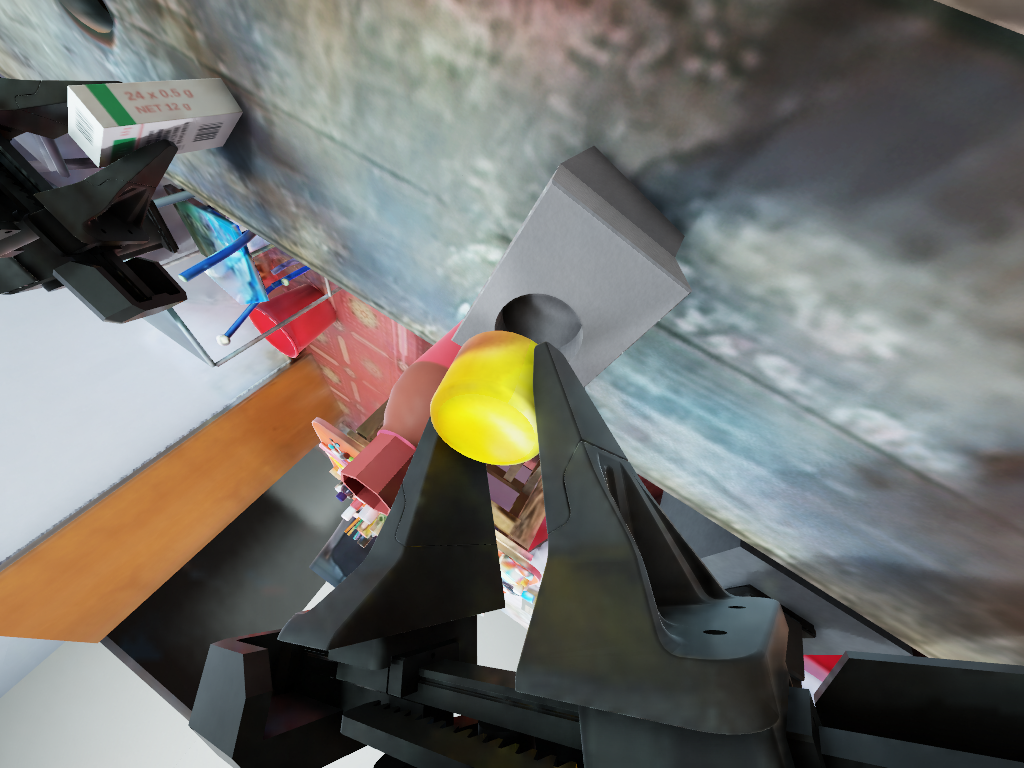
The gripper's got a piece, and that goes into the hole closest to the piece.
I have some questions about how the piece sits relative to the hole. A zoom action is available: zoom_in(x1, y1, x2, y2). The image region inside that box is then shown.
zoom_in(370, 230, 650, 510)
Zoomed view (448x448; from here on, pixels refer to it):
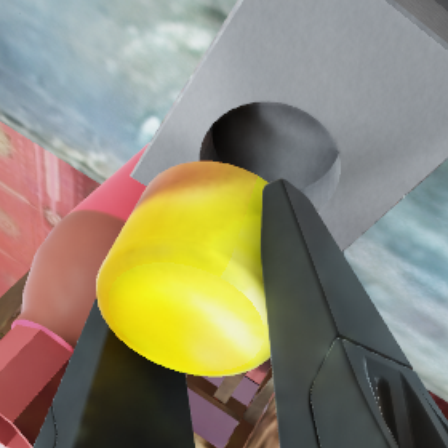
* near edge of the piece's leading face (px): [235, 161]
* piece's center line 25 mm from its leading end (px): [187, 315]
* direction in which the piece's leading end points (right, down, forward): [0.22, -0.66, 0.72]
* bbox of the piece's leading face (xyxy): [144, 157, 299, 282]

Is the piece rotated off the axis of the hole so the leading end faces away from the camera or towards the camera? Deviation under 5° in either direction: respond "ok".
ok
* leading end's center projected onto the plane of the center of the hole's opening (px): [241, 157]
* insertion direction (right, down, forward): [0.18, -0.63, 0.76]
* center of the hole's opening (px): [268, 168]
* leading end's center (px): [220, 225]

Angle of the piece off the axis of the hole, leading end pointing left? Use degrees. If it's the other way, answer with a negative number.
-2.0

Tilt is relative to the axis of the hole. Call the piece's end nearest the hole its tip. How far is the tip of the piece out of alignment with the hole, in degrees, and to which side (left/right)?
2.0 degrees, right
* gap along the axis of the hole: 28.2 mm
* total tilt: 3.7°
